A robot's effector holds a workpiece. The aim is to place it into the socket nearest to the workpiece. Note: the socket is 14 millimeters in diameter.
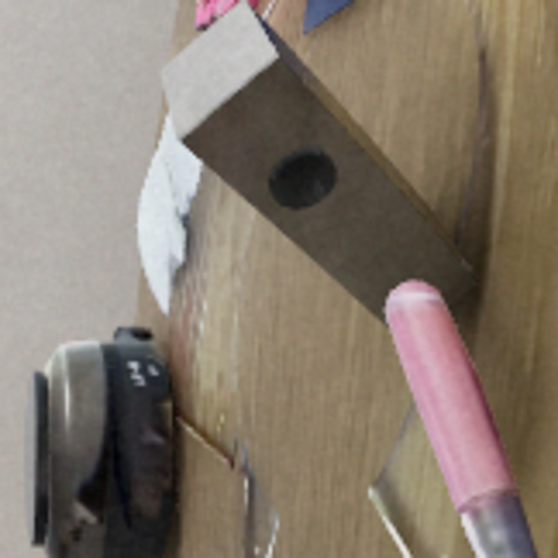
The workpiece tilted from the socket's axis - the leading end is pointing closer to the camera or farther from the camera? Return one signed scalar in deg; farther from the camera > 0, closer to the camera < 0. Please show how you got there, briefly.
Leading end at (407, 290)
50 mm back along its center line: (502, 543)
If it were straight, that would be at (527, 513)
The difference has a component of 20.4 px farther from the camera
At about 3.12 px/mm, that's 20.4 / 3.12 = 6.5 mm
Its back end leans asin(6.5 / 50) = 7° that way, so its leading end points closer to the camera
Final answer: -7
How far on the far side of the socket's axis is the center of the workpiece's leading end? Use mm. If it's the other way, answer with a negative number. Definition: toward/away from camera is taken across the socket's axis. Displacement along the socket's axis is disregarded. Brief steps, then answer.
Leading end at (407, 290), socket at (302, 179)
Gap along the axis ≈ 33.3 mm
Pushed straight in, it lands at (353, 192)
Its miss has a component of 35.0 px farther from the camera
Scale that way ≈ 3.95 px/mm
Offset = 35.0 / 3.95 = 8.9 mm
Final answer: +8.9
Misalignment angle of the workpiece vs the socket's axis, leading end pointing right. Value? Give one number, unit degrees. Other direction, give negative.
+6
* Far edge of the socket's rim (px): (316, 204)
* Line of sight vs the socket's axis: 34 deg
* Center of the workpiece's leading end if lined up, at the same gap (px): (350, 277)
